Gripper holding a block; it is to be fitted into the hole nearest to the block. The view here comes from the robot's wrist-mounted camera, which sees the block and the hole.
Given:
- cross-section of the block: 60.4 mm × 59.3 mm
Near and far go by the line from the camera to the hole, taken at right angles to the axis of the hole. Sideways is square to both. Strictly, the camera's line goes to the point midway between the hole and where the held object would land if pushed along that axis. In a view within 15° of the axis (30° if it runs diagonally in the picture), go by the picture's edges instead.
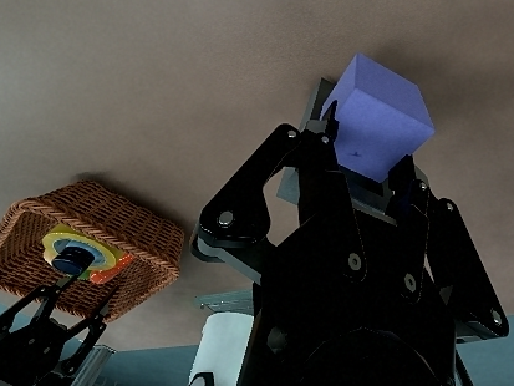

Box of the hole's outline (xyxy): [314, 116, 384, 197]
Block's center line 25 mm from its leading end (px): [364, 121]
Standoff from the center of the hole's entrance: 7.2 mm
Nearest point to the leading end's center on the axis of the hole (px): [355, 147]
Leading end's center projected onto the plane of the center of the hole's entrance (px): [344, 146]
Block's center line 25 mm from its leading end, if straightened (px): [365, 120]
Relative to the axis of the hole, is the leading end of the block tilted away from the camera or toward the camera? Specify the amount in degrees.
5 degrees away
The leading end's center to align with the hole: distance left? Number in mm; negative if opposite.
-7.6
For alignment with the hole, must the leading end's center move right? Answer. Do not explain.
Yes
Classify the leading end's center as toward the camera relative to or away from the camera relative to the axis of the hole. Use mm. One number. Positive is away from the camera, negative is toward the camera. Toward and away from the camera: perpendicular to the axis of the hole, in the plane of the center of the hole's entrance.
+0.6
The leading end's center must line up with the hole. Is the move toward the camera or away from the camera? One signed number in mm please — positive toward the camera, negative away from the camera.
+0.6
